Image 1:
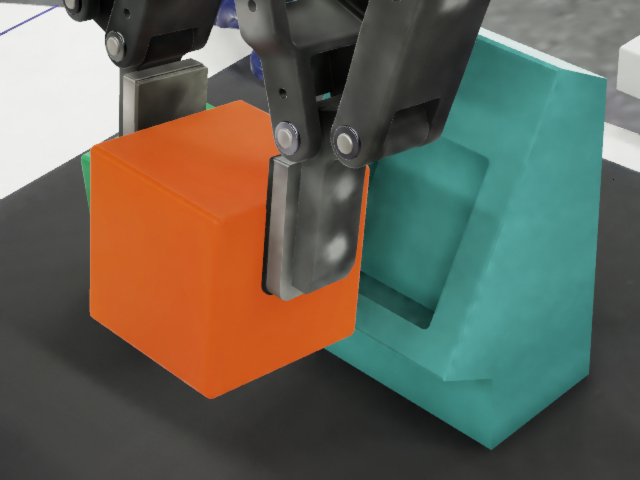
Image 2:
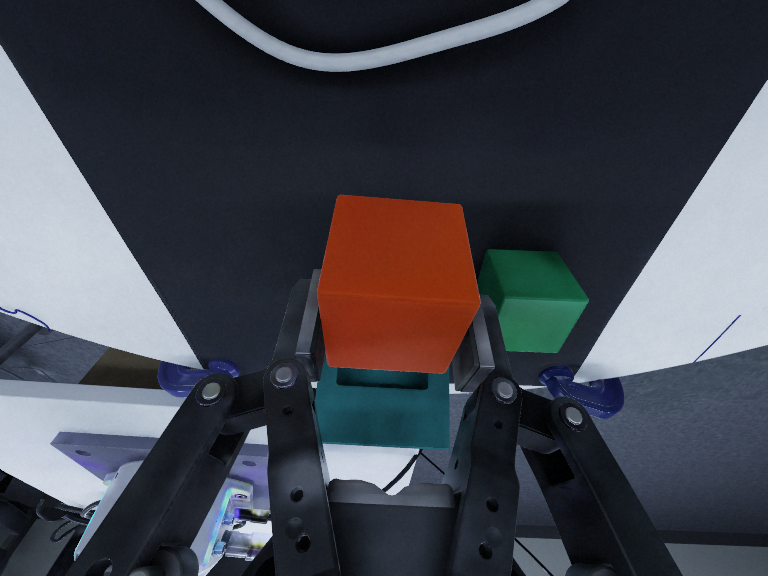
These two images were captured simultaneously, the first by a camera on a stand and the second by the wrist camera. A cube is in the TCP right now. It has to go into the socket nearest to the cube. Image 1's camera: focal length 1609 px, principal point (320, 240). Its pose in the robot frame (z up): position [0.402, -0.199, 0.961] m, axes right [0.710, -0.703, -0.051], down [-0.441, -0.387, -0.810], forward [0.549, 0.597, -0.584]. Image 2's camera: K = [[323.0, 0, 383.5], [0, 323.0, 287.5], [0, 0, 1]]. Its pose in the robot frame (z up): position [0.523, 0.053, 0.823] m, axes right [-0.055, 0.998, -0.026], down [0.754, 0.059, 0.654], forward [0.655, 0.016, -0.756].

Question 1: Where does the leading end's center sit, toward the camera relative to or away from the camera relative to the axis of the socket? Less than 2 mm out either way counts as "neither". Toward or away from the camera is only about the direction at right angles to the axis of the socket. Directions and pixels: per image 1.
neither
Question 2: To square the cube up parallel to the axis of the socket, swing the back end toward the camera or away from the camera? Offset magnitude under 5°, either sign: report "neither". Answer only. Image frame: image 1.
Toward
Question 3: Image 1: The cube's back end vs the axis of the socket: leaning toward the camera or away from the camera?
Away
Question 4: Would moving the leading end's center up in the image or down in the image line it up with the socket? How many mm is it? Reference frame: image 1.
Up, 3 mm
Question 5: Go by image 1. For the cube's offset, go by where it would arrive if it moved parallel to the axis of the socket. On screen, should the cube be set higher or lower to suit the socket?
higher
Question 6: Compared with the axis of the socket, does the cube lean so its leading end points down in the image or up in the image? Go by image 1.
Up
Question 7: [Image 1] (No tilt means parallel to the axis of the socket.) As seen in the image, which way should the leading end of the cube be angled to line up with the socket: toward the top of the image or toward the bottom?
bottom
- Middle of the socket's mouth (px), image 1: (390, 211)
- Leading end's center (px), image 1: (298, 215)
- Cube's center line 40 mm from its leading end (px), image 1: (179, 260)
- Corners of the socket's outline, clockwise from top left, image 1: (356, 95), (491, 159), (427, 332), (299, 259)
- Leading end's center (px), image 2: (388, 321)
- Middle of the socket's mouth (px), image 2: (384, 341)
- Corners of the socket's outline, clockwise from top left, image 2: (344, 295), (429, 300), (428, 390), (335, 385)
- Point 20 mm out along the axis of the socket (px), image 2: (386, 334)
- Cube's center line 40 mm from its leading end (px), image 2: (397, 261)
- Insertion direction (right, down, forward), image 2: [-0.03, 0.31, 0.95]
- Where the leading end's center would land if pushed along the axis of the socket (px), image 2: (385, 335)
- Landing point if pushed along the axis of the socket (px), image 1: (386, 221)
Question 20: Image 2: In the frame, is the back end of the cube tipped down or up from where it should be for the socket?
up
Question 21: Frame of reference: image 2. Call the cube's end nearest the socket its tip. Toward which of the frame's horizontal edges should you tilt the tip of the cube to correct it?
Toward the top edge
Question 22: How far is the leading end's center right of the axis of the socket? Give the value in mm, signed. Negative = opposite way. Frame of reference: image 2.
0
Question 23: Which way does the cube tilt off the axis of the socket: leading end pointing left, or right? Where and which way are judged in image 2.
Left
